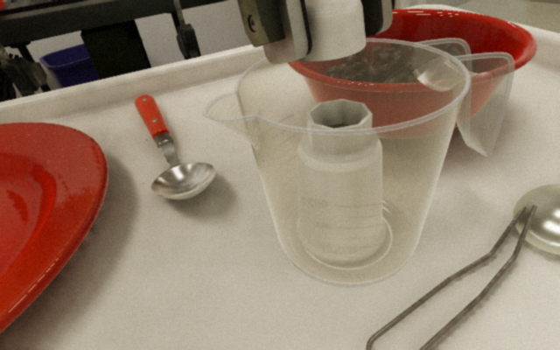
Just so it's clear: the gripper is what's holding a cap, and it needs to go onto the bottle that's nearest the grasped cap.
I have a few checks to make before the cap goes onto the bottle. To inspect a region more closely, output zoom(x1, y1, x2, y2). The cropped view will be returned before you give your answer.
zoom(190, 0, 400, 210)
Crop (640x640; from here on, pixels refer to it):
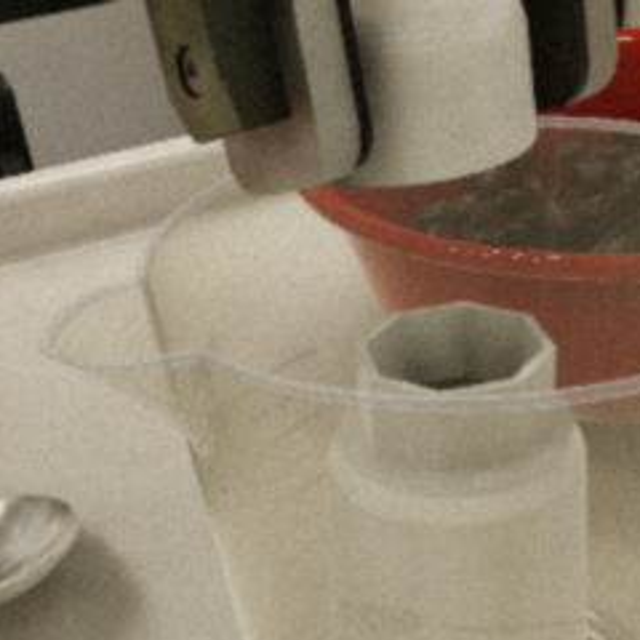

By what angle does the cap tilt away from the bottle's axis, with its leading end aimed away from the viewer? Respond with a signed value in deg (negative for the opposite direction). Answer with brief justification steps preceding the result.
If it were straight, the cap would be seen about 72° from end-on
It's seen about 73° from end-on
Its top leans 73 - 72 = 1° away from the viewer, so its leading end points toward the viewer
=> -1

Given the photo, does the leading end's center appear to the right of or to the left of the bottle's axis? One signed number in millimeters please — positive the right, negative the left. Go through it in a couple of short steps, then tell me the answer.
Leading end at [400, 139], bottle at [452, 345]
Gap along the axis ≈ 26.3 mm
Pushed straight on, it lands at [408, 335]
Its miss has a component of 43.7 px to the left
Scale that way ≈ 7.55 px/mm
Offset = 43.7 / 7.55 = 5.8 mm
=> -5.8

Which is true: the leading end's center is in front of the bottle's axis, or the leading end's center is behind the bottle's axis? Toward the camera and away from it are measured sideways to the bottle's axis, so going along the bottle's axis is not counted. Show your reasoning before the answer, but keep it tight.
Leading end at [400, 139], bottle at [452, 345]
Gap along the axis ≈ 26.3 mm
Pushed straight on, it lands at [408, 335]
Its miss has a component of 12.9 px away from the viewer
Scale that way ≈ 3.52 px/mm
Offset = 12.9 / 3.52 = 3.7 mm
=> behind
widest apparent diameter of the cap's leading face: 270 px
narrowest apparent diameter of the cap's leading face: 84 px
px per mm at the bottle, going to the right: 7.7
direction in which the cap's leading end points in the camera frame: [0.11, 0.80, 0.60]
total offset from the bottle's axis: 6.8 mm
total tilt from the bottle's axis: 1°
